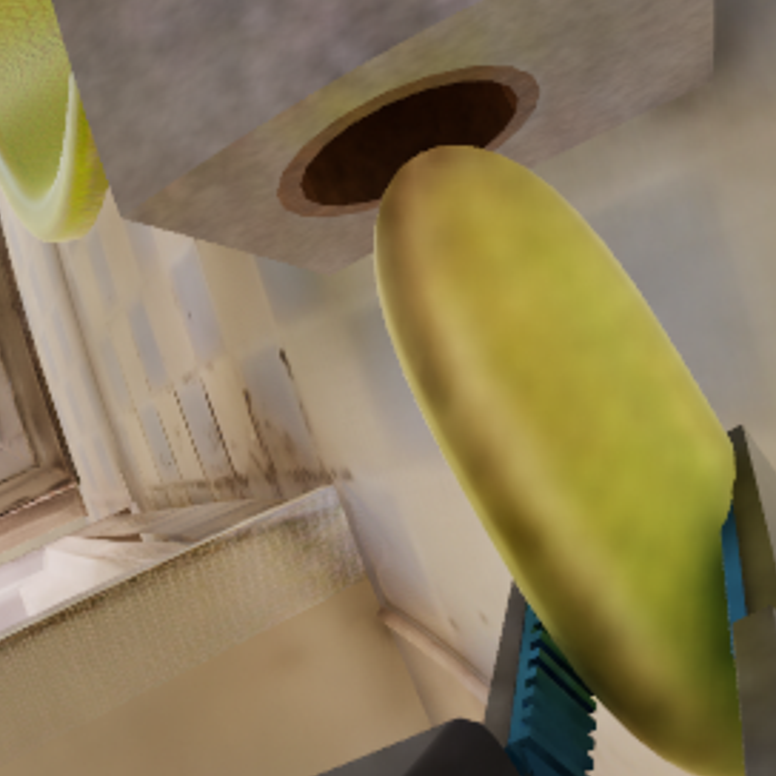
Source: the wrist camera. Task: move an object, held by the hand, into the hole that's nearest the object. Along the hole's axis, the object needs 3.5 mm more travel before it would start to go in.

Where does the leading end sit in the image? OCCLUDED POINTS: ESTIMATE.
(423,161)

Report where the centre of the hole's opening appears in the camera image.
(410,147)

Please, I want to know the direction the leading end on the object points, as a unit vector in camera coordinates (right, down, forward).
[-0.49, -0.87, 0.06]

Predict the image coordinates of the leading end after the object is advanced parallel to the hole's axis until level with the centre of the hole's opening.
(416,145)

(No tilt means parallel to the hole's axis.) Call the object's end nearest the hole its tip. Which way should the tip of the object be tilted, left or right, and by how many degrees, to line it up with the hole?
Right, 4 degrees

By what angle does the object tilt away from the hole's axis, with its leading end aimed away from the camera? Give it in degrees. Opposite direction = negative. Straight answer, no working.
5

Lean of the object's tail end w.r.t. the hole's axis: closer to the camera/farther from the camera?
closer
